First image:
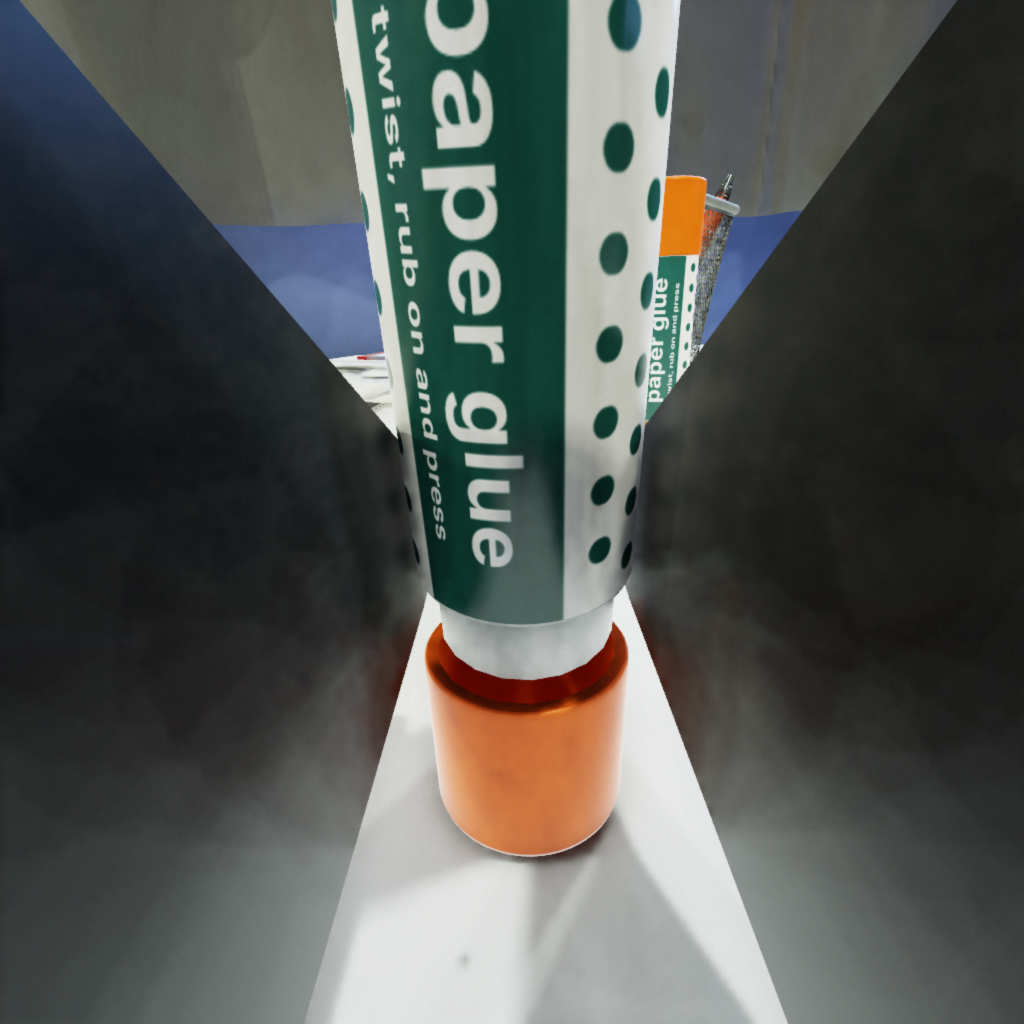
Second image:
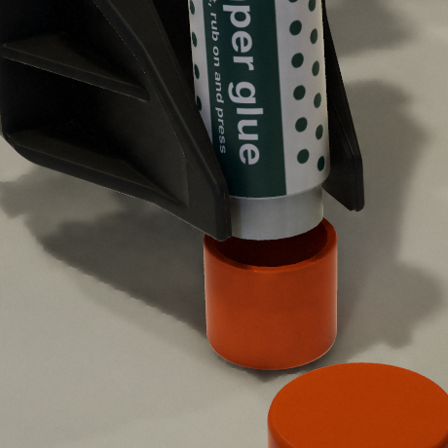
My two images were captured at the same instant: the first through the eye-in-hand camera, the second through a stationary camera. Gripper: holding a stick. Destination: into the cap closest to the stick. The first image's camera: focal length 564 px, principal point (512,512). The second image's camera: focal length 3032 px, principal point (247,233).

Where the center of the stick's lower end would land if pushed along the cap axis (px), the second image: (268,236)
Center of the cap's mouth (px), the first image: (525,642)
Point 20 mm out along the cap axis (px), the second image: (268,155)
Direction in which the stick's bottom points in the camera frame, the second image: [0.06, 0.91, 0.40]
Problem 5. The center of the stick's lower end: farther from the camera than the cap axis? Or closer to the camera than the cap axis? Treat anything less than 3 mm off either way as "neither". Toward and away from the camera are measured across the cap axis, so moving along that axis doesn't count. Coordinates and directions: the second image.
neither
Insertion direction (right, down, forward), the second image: [0.02, 0.86, 0.52]
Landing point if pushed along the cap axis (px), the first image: (527,643)
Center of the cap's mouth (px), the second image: (270,236)
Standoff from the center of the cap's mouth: 4.6 mm
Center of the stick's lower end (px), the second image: (268,217)
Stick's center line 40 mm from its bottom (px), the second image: (257,41)
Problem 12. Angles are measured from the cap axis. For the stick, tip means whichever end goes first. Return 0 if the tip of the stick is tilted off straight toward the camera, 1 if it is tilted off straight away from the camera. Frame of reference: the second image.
0
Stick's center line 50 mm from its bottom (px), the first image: (512,204)
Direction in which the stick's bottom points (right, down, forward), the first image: [0.04, 0.86, 0.50]
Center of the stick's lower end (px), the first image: (526,615)
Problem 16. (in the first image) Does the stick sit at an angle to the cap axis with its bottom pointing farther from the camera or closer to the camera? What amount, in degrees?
Farther, 7.5 degrees
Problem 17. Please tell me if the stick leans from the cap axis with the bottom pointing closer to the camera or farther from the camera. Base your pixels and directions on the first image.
Farther
